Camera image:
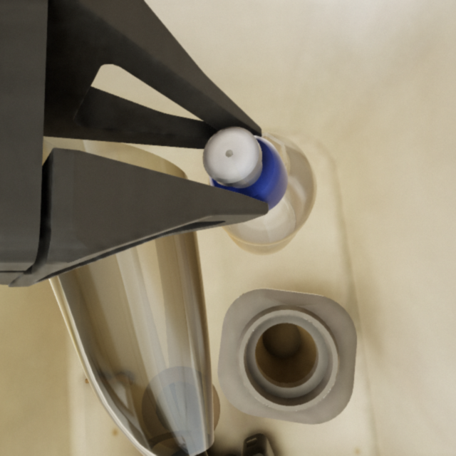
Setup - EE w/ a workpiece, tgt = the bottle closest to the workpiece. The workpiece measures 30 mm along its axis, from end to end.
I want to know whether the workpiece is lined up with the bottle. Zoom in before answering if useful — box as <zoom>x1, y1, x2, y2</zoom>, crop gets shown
<zoom>160, 90, 350, 280</zoom>
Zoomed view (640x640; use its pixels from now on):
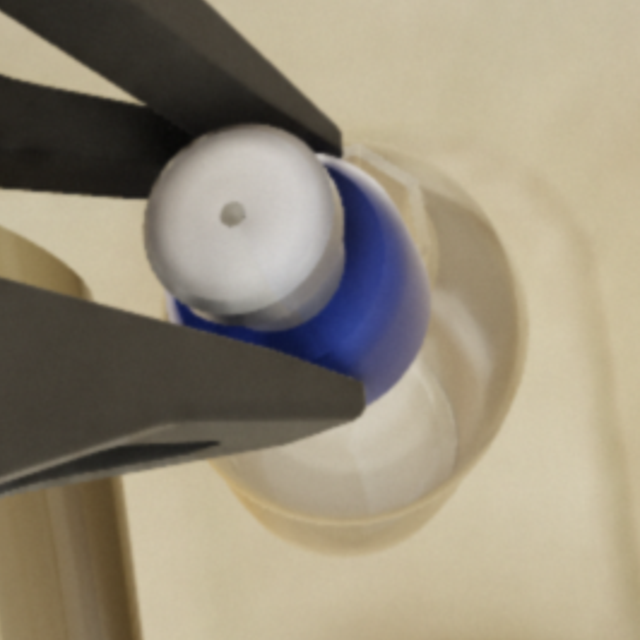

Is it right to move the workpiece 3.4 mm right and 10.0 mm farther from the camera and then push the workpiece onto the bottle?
Not yet. Tilt the workpiece's top 13° right and 4° closer to the camera, pivoting on its leading end. Then make that move, and guide it straight on.

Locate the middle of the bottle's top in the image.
[340, 229]

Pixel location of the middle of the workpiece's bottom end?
[314, 307]

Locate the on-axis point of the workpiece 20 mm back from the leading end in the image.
[264, 250]

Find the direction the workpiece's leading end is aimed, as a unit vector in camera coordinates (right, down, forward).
[0.31, 0.17, 0.93]

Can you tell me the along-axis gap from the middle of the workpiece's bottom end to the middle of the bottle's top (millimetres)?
3.5

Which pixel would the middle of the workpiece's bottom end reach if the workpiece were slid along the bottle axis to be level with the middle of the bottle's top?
[315, 315]

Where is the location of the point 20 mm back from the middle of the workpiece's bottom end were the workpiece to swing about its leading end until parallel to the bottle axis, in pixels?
[310, 258]
